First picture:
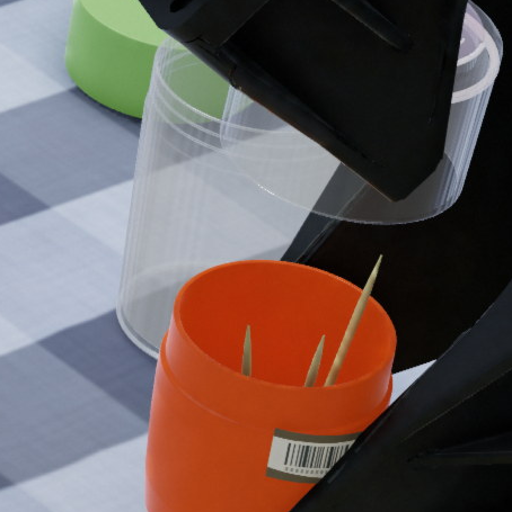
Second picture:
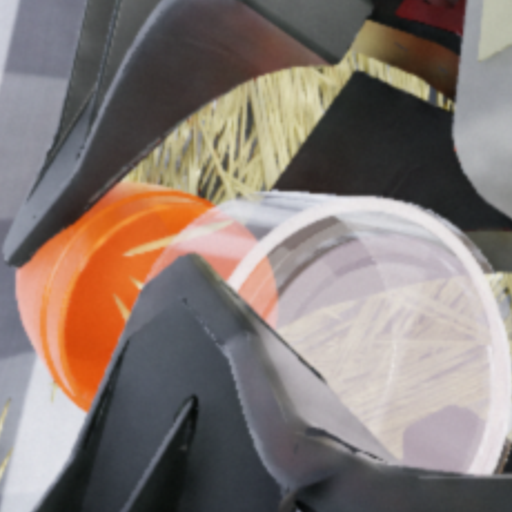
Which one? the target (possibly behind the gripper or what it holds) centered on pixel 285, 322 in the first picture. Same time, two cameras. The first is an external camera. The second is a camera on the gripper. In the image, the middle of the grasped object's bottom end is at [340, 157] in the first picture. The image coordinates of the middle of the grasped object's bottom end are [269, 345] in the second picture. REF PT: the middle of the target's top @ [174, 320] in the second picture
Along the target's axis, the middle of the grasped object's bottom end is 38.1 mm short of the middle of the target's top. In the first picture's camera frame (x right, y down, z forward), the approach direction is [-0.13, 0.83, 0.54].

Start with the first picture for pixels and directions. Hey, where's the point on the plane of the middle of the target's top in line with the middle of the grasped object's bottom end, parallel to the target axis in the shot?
[308, 319]
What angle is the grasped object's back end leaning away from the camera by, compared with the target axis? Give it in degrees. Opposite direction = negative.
2
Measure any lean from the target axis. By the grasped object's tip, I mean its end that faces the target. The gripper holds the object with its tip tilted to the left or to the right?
The tip is tilted to the left.
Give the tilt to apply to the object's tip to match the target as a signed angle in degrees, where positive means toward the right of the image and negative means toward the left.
+3°
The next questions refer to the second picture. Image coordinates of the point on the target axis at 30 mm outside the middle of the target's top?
[235, 362]
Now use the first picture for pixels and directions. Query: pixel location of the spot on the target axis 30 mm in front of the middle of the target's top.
[310, 196]
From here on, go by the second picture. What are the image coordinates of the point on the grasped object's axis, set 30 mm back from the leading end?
[372, 388]
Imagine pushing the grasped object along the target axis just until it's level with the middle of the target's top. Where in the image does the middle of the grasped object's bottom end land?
[186, 294]
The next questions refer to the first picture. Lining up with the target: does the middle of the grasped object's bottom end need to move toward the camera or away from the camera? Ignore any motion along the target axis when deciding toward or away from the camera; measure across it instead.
Toward
